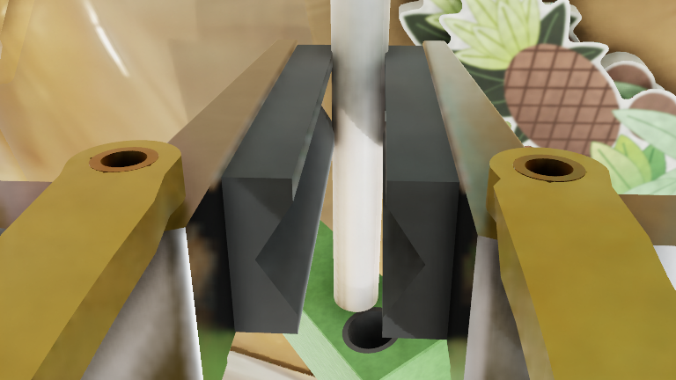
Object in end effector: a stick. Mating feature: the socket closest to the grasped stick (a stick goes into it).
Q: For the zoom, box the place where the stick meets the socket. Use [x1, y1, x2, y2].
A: [200, 80, 470, 350]
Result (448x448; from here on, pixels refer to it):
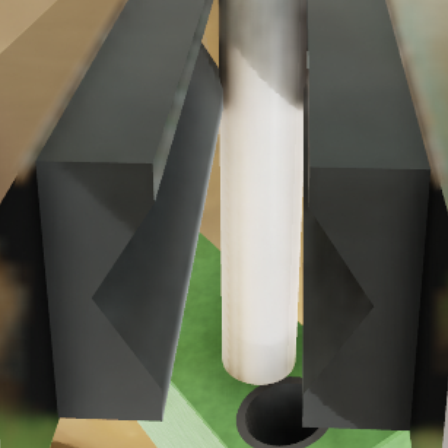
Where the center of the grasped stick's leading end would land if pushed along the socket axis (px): (260, 369)
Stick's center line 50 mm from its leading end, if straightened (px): (180, 77)
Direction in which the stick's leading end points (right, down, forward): [0.00, 0.83, 0.56]
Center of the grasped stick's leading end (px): (258, 361)

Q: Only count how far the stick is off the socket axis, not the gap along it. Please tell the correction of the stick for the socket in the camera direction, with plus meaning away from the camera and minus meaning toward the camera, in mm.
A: -10.0 mm

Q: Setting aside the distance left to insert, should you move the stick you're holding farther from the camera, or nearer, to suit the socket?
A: Nearer

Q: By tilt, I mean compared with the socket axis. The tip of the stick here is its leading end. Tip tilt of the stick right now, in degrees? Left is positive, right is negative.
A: +12°

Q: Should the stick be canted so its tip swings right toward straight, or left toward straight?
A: Right
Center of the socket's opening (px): (284, 413)
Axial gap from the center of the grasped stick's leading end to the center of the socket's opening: 1.6 mm

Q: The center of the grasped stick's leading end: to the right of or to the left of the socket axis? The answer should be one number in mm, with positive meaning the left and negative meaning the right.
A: +1.7
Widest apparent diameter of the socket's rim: 82 px
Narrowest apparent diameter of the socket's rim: 61 px
